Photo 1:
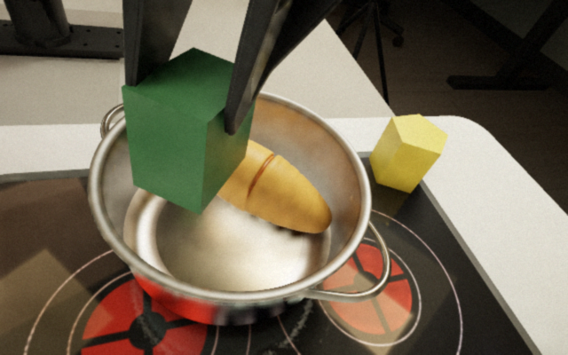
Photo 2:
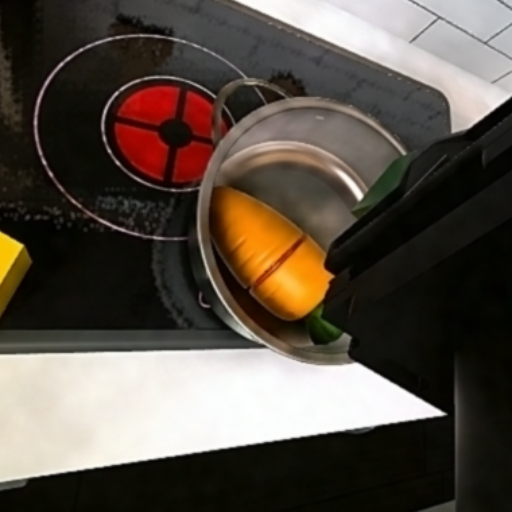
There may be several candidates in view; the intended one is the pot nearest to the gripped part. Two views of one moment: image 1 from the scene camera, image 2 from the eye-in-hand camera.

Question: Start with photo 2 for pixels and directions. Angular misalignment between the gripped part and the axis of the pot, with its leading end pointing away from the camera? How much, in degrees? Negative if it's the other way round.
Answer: 5

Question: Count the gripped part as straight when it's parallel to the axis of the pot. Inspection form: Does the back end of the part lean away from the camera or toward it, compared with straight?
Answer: The back end leans 5° toward the camera.

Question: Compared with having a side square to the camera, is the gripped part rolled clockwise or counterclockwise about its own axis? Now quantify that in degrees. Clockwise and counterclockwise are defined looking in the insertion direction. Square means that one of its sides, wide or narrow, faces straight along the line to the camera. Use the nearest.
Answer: counterclockwise, 29 degrees

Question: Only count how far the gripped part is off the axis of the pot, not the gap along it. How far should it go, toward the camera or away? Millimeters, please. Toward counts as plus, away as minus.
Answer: +23 mm

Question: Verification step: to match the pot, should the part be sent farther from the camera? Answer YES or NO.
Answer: NO

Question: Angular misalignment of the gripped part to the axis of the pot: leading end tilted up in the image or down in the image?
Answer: up

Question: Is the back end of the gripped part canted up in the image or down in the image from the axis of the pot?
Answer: down
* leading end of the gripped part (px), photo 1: (194, 169)
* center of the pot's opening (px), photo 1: (242, 165)
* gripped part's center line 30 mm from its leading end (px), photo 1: (198, 103)
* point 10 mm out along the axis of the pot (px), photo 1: (244, 149)
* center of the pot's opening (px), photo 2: (341, 220)
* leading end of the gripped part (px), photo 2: (391, 204)
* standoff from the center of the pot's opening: 9 mm
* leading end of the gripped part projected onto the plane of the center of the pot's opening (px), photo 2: (380, 209)
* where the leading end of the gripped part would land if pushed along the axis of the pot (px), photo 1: (194, 184)

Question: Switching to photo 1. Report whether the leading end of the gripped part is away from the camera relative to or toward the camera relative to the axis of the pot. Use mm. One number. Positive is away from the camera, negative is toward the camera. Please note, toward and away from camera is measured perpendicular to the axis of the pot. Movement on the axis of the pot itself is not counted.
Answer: -13
